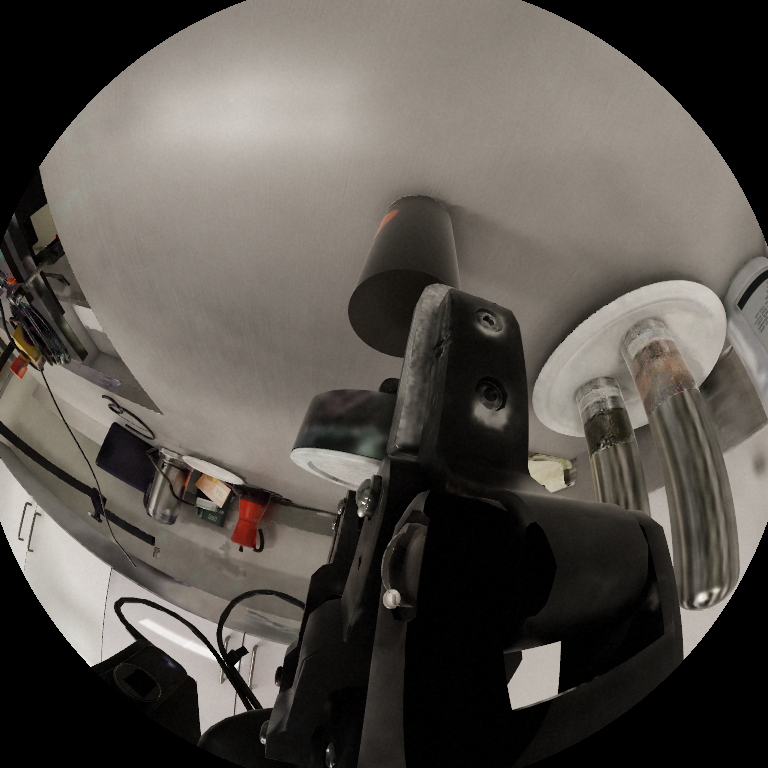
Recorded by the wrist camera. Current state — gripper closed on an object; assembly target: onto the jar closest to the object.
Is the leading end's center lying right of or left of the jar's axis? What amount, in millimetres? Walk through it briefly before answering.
Leading end at (390, 433), jar at (405, 319)
Gap along the axis ≈ 44.9 mm
Pushed straight on, it lands at (406, 312)
Its miss has a component of 0.6 px right
Scale that way ≈ 2.94 px/mm
Offset = 0.6 / 2.94 = 0.2 mm
=> 0.2 mm right

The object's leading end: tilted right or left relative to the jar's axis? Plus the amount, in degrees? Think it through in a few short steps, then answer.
Leading end at (390, 433)
10 mm back along its center line: (380, 473)
If it were straight, that would be at (384, 473)
The difference has a component of 4.2 px left
At about 4.47 px/mm, that's 4.2 / 4.47 = 0.9 mm
Its rear end leans asin(0.9 / 10) = 5° that way, so its leading end points right
=> 5° right

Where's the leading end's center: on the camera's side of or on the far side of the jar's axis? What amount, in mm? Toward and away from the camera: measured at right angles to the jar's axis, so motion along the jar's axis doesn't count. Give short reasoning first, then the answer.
Leading end at (390, 433), jar at (405, 319)
Gap along the axis ≈ 44.9 mm
Pushed straight on, it lands at (406, 312)
Its miss has a component of 7.8 px towards the camera
Scale that way ≈ 2.23 px/mm
Offset = 7.8 / 2.23 = 3.5 mm
=> 3.5 mm to the camera's side

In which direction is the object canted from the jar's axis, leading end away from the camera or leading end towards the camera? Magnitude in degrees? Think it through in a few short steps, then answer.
If it were straight, the object would be seen about 64° from end-on
It's seen about 71° from end-on
Its rear end leans 71 - 64 = 7° away from the camera, so its leading end points towards the camera
=> 7° towards

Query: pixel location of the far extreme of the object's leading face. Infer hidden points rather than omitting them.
(387, 455)

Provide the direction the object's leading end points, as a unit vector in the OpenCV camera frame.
[0.23, -0.84, 0.48]

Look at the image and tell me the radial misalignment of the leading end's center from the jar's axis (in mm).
3.5
